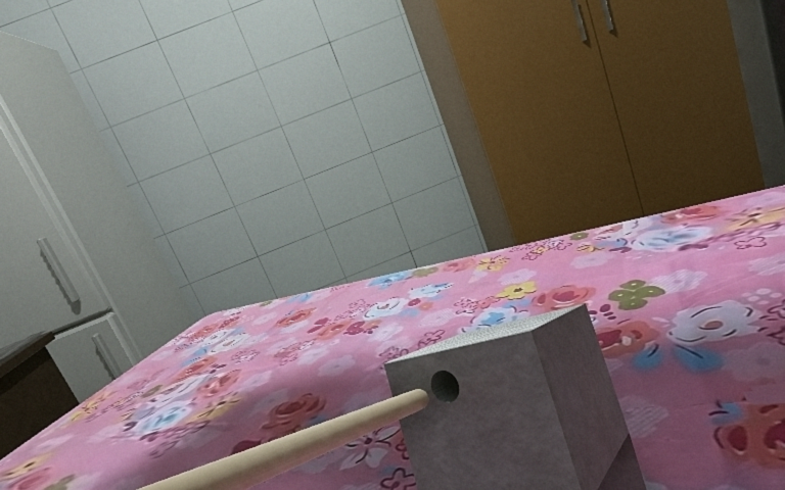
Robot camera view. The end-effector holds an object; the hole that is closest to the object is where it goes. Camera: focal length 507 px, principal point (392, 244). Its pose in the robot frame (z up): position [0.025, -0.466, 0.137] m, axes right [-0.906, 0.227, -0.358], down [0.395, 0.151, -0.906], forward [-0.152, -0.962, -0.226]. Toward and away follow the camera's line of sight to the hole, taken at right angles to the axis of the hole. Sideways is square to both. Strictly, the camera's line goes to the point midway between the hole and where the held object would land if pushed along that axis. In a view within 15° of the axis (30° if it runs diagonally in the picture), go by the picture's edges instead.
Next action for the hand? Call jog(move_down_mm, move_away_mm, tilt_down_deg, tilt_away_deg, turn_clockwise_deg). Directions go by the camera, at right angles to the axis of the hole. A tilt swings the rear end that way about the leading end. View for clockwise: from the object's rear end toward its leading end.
jog(0.2, -5.9, 3, 1, 0)
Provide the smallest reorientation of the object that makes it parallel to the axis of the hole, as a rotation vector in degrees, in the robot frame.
[-3, 2, 0]
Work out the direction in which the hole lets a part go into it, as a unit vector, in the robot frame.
[-0.65, -0.67, -0.36]
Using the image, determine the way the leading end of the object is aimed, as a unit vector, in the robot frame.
[-0.64, -0.64, -0.42]
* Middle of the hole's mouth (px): (444, 386)
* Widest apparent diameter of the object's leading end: 20 px
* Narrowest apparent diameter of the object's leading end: 16 px
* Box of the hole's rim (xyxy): [430, 370, 459, 402]
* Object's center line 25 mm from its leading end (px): (351, 426)
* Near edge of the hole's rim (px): (456, 380)
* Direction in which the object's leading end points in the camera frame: [0.59, 0.03, 0.81]
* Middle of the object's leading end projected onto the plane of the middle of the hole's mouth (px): (426, 395)
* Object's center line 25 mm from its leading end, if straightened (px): (353, 434)
